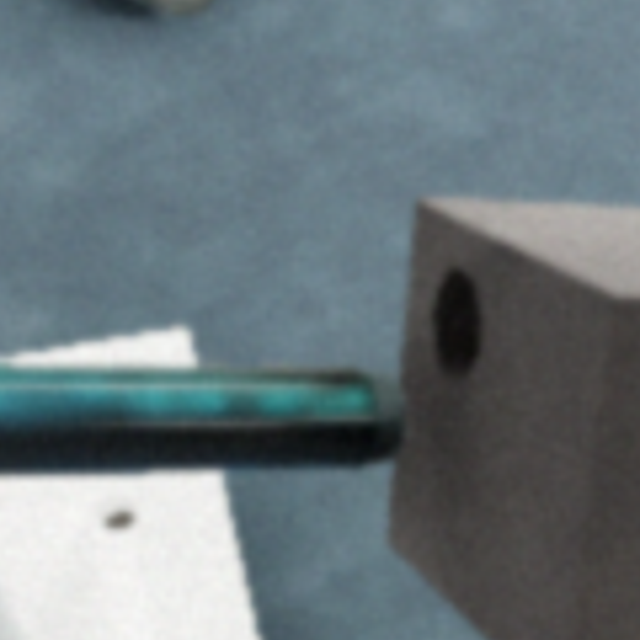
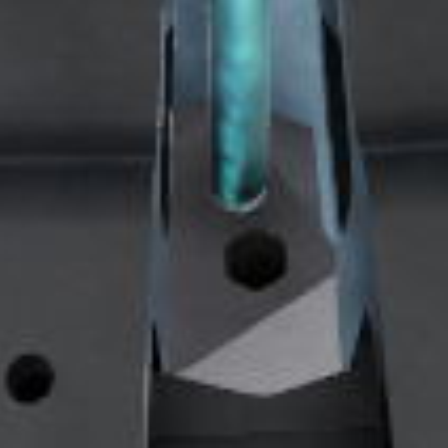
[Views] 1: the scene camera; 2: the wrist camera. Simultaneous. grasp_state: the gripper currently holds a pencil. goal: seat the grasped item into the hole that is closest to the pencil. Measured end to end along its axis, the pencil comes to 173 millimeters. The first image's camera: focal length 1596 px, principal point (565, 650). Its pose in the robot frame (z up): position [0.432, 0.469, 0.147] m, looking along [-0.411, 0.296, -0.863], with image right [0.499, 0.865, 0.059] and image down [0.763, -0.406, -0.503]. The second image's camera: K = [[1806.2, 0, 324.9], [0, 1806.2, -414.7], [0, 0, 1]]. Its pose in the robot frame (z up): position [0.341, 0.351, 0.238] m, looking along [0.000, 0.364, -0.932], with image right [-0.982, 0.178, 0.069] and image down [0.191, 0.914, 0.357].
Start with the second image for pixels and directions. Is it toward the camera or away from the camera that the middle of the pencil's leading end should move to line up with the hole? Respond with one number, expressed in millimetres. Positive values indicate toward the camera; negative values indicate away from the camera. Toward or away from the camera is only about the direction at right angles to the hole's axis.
+7.4

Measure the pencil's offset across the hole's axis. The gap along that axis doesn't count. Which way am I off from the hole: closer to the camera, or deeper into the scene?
Deeper into the scene.

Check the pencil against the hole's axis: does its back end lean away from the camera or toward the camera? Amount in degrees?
toward, 1.3°

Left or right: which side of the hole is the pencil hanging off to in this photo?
left
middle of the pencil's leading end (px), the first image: (395, 417)
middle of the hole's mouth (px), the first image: (456, 326)
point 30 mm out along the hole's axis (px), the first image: (15, 323)
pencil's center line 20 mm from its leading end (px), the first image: (118, 419)
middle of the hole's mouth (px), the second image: (255, 259)
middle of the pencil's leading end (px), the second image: (238, 191)
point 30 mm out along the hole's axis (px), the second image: (256, 114)
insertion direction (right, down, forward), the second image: [-0.03, 0.78, 0.63]
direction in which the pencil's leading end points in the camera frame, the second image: [-0.03, 0.76, 0.65]
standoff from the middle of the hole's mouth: 3.1 mm
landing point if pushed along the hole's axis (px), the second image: (238, 205)
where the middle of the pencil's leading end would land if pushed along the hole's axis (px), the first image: (434, 416)

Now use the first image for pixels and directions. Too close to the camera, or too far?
Too far.

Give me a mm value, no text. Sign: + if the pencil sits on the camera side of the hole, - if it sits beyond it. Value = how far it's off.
-4.2
